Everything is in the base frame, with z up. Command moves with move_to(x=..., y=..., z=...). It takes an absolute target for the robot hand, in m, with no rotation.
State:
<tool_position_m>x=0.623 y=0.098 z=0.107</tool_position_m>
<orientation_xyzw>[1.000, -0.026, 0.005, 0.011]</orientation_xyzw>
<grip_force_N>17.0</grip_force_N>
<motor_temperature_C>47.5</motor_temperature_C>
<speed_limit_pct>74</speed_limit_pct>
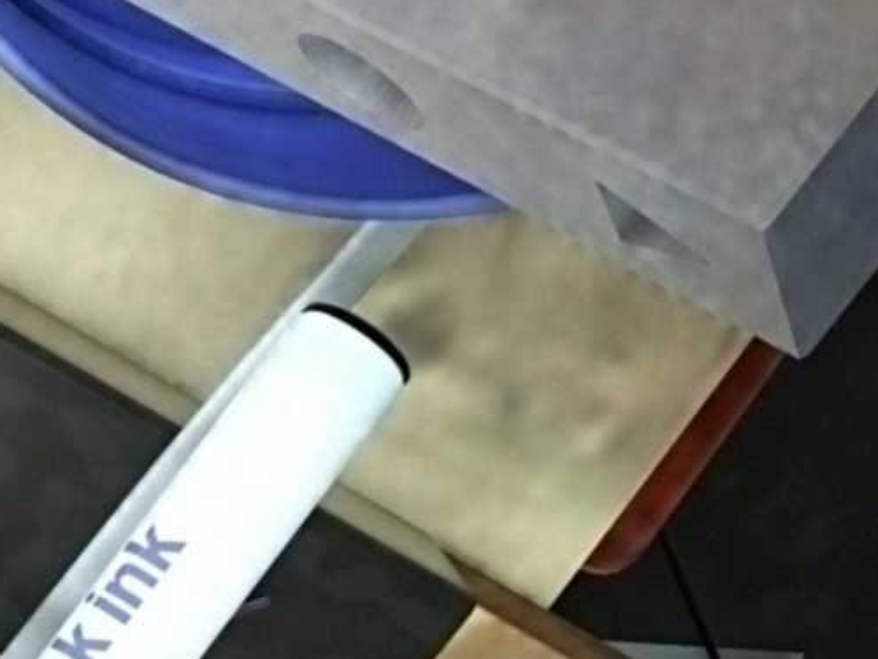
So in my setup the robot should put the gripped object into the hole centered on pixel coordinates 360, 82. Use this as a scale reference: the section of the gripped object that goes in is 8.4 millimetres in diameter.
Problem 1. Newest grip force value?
17.0 N
